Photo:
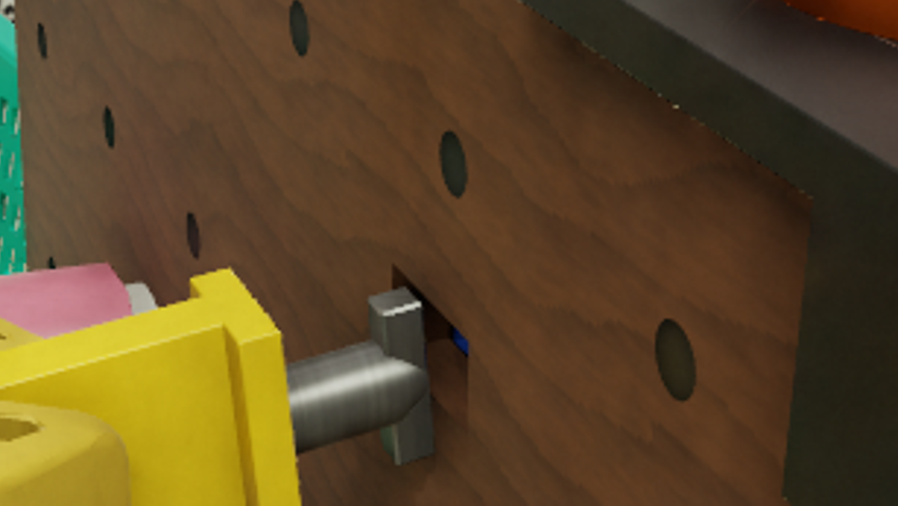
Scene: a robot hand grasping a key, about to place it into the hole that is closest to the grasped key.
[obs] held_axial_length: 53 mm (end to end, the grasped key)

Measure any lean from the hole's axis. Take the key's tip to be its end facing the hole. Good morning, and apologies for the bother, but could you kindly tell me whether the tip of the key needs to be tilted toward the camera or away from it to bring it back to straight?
Away
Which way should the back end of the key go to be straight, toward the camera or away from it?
Toward the camera, by 3°.
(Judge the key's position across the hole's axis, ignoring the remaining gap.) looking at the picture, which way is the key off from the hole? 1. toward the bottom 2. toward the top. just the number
1
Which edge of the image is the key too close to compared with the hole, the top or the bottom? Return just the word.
bottom
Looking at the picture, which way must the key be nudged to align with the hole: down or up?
Up
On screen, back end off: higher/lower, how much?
Lower, 5°
